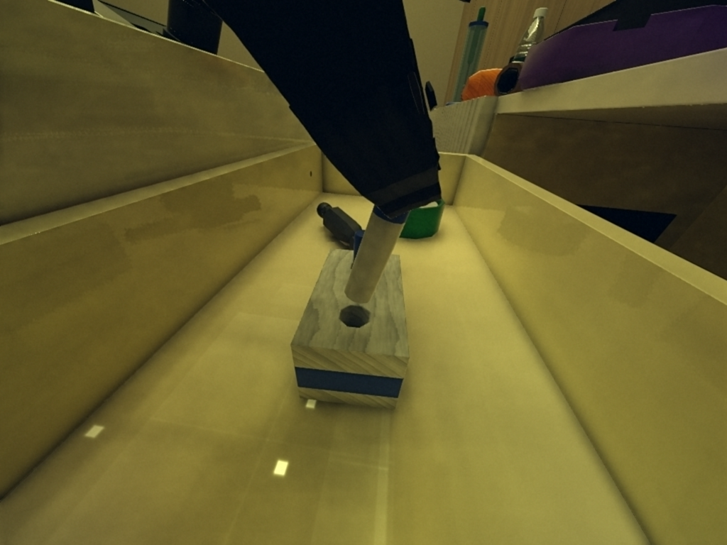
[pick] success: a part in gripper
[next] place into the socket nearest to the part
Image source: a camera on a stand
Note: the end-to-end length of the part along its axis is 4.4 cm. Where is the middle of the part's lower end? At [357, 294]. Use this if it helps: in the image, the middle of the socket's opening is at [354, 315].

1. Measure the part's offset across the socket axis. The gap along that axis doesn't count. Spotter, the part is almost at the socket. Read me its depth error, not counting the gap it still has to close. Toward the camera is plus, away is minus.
+2.6 mm

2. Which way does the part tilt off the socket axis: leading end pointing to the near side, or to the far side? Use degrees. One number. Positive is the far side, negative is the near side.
0

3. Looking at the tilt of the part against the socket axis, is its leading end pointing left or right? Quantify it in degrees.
14° left
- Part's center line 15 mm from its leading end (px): [373, 254]
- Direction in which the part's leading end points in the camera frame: [-0.30, 0.79, 0.54]
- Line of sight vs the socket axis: 45°
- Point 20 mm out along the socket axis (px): [357, 267]
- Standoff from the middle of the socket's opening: 11.7 mm
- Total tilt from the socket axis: 14°
